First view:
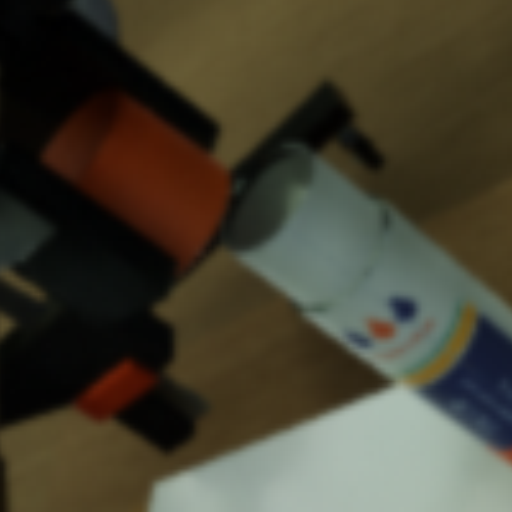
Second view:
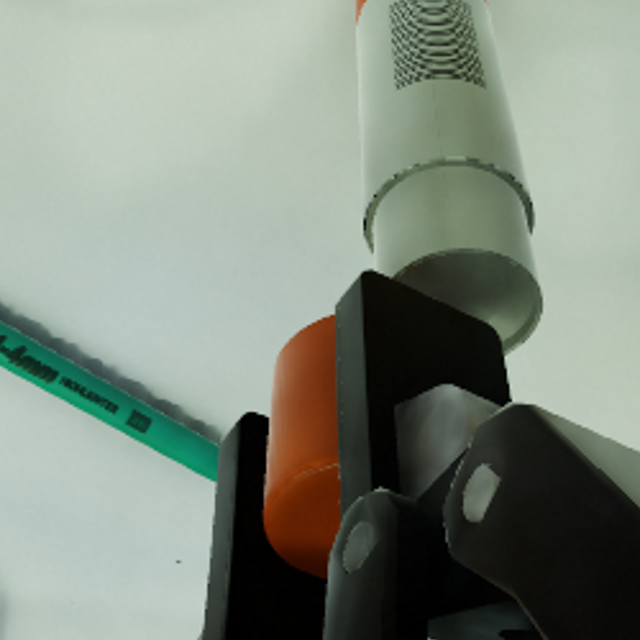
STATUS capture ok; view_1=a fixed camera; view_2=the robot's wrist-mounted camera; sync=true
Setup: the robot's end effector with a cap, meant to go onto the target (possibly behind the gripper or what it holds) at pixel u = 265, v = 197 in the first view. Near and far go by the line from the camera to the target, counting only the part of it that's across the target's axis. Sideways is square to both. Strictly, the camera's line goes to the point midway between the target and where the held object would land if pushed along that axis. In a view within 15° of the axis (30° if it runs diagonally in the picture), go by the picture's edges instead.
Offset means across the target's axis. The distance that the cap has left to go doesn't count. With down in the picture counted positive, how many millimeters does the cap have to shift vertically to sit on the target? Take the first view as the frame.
-13.6 mm
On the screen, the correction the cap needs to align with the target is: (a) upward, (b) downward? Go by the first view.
(a) upward
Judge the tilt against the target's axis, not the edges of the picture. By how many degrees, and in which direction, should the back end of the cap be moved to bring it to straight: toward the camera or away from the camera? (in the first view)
2°, toward the camera
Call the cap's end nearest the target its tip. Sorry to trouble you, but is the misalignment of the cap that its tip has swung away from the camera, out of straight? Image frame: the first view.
No
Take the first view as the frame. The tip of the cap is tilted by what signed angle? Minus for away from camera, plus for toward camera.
+2°
